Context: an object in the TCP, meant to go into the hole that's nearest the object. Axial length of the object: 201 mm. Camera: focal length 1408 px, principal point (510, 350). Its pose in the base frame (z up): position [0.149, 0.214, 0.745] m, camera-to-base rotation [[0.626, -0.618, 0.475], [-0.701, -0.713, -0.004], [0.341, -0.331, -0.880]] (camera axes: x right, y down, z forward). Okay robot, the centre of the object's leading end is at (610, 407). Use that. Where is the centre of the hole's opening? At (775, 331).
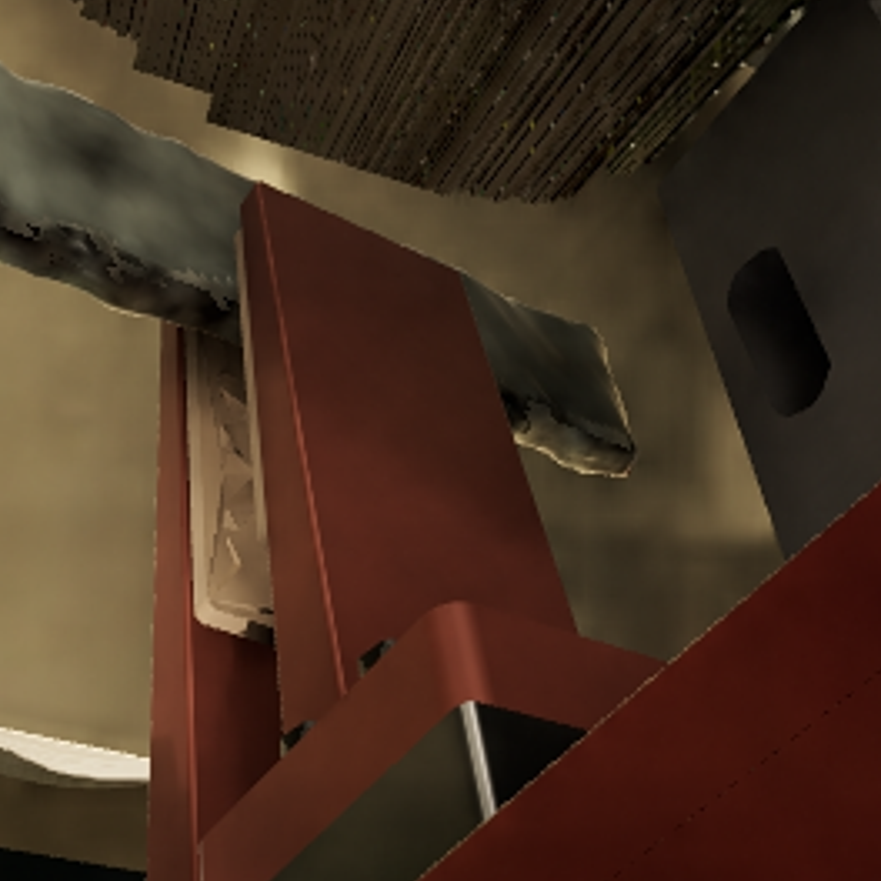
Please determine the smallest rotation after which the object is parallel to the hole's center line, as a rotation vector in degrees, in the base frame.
[-4, -2, -2]

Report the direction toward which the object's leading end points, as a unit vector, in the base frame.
[0.54, -0.78, -0.31]

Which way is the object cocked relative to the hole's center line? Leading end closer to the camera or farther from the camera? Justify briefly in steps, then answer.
If it were straight, the object would be seen about 58° from end-on
It's seen about 53° from end-on
Its tail end leans 58 - 53 = 5° closer to the camera, so its leading end points farther from the camera
=> Farther

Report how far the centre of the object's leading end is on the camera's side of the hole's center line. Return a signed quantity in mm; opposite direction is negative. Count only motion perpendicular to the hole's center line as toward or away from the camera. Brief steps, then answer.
Leading end at (610, 407), hole at (775, 331)
Gap along the axis ≈ 4.9 mm
Pushed straight in, it lands at (644, 420)
Its miss has a component of 84.3 px farther from the camera
Scale that way ≈ 5.14 px/mm
Offset = 84.3 / 5.14 = 16.4 mm
=> -16.4

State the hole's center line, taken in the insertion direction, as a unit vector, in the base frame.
[0.52, -0.82, -0.23]

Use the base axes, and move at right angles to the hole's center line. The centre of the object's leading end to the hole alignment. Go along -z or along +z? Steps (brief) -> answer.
Move down in the image ≈ -15.0 mm, along [-0.80, -0.38, -0.47]
Move farther from the camera ≈ -16.4 mm, along [0.30, 0.43, -0.85]
z: -15.0 × -0.47 + -16.4 × -0.85 = 21.0 mm
=> +z

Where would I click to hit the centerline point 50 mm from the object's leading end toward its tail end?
(228, 251)

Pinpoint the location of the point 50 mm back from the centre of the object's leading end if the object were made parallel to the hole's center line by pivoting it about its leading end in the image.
(215, 248)
